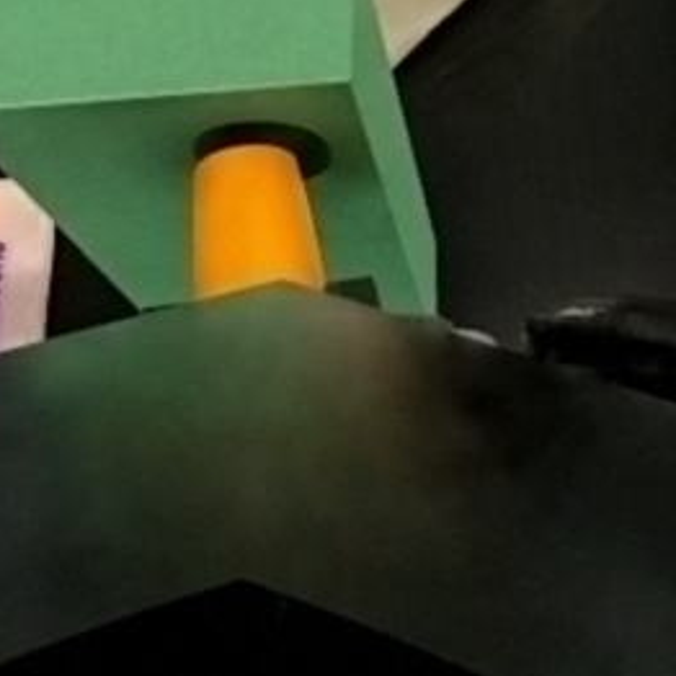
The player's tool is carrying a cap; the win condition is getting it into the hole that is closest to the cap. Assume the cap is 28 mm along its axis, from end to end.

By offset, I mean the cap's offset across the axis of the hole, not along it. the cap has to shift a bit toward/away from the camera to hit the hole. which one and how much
away, 3.3 mm
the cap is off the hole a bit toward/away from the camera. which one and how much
toward, 3.3 mm
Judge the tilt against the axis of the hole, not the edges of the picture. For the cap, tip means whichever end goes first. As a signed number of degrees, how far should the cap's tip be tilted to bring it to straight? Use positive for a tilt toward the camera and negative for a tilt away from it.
-2.2°
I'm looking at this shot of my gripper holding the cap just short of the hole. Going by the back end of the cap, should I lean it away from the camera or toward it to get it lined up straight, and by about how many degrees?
Toward the camera, 2.2°
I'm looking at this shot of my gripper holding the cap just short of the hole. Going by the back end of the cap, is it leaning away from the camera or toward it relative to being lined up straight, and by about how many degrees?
Away from the camera, 2.2°
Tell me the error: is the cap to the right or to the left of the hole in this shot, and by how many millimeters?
To the left, 2.5 millimeters
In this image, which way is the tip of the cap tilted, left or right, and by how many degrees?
Left, 8.9 degrees
